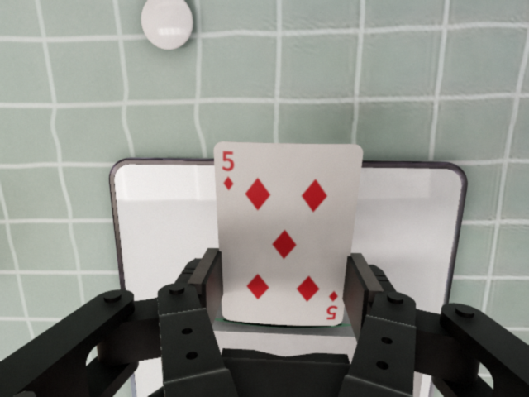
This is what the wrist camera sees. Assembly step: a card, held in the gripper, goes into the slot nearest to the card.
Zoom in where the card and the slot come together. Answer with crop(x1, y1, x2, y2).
crop(120, 100, 410, 390)
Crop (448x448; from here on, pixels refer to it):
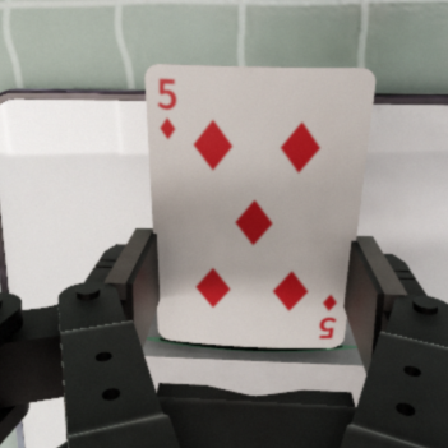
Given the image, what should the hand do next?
Tilt the card's back end 9° further from the camera, pivoting on its leading end. Shift the card 6.4 mm further from the camera. Then guide it straight in.
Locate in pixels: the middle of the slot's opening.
[250, 346]
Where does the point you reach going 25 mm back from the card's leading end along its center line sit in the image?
[252, 275]
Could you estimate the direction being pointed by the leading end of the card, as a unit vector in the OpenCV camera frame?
[-0.01, 0.92, 0.39]
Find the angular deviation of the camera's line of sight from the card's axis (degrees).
47
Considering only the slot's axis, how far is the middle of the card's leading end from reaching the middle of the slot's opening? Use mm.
4.9 mm
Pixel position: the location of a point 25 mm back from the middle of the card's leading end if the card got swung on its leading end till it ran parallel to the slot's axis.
[251, 268]
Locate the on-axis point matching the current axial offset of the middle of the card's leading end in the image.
[250, 332]
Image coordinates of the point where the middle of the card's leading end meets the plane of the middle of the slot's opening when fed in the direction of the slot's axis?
[249, 358]
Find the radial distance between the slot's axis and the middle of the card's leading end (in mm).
6.4
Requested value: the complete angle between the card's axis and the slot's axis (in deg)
9
